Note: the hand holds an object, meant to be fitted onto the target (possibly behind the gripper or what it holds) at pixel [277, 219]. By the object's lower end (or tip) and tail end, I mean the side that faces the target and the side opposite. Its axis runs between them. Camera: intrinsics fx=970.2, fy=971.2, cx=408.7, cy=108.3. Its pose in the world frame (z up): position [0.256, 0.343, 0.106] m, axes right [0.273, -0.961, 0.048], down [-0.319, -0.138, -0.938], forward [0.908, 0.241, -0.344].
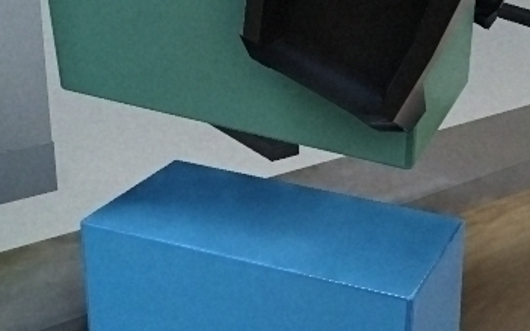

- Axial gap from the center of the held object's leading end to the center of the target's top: 23.3 mm
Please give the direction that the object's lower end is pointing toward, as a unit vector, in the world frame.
[0.17, 0.05, -0.99]
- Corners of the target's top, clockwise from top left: (75, 220), (175, 157), (470, 218), (411, 300)
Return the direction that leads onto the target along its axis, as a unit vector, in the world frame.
[0.00, 0.00, -1.00]
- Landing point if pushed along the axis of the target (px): (269, 212)
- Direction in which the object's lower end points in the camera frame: [-0.05, 0.86, 0.50]
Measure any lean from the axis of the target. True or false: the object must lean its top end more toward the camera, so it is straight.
False
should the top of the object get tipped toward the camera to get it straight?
no
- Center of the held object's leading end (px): (269, 86)
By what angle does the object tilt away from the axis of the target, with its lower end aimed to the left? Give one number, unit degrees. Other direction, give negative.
-1.2
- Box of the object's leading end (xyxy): [57, 18, 469, 173]
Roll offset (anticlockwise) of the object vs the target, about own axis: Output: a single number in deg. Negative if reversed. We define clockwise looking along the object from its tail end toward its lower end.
1.7
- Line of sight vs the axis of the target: 63.2°
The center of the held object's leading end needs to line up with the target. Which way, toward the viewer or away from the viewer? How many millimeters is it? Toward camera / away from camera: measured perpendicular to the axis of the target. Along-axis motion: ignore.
Toward, 2.6 mm
